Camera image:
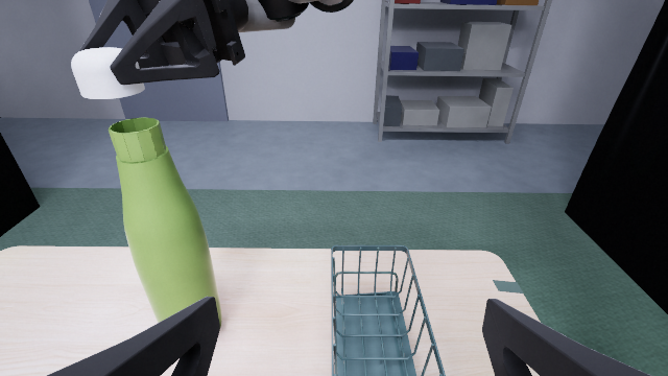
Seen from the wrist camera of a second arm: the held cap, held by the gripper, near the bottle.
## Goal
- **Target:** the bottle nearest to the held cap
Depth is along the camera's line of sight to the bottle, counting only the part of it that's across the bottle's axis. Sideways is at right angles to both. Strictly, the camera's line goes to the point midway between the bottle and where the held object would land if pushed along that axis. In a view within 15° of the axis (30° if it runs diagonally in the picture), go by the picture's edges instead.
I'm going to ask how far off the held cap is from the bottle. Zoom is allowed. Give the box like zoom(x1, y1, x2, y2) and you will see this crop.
zoom(60, 30, 190, 160)
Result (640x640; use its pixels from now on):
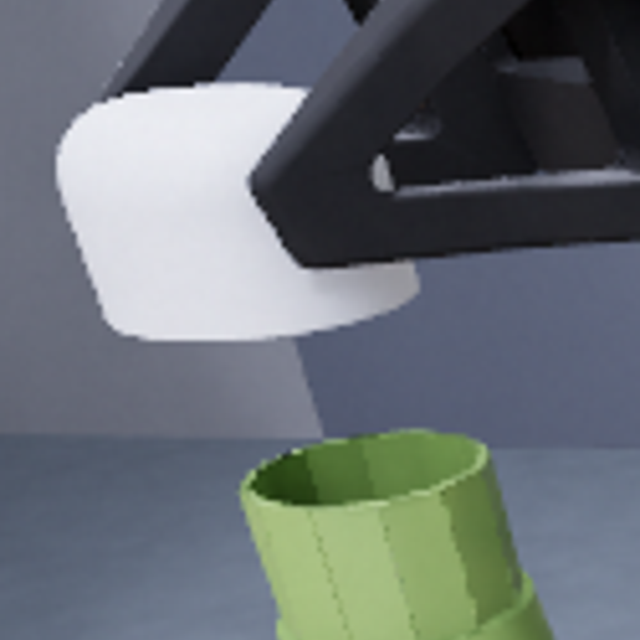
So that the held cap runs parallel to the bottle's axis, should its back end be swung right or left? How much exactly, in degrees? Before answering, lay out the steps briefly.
Leading end at (268, 302)
30 mm back along its center line: (205, 100)
If it were straight, that would be at (205, 100)
The difference has a component of 0.3 px left
At about 7.73 px/mm, that's 0.3 / 7.73 = 0.0 mm
Its back end leans asin(0.0 / 30) = 0° that way
Answer: 0°
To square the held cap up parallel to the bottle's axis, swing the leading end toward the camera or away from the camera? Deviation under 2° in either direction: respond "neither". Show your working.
If it were straight, the held cap would be seen about 77° from end-on
It's seen about 77° from end-on
Its back end leans 77 - 77 = 0°
Answer: neither
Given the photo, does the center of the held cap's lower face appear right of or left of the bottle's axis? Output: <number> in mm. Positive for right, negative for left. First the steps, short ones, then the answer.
Leading end at (268, 302), bottle at (367, 468)
Gap along the axis ≈ 27.1 mm
Pushed straight on, it lands at (320, 464)
Its miss has a component of 44.5 px left
Scale that way ≈ 6.78 px/mm
Offset = 44.5 / 6.78 = 6.6 mm
Answer: -6.6
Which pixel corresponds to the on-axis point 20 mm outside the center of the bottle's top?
(331, 349)
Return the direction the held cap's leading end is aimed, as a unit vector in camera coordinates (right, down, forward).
[-0.01, 0.86, 0.51]
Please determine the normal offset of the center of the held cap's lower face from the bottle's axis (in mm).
8.8 mm
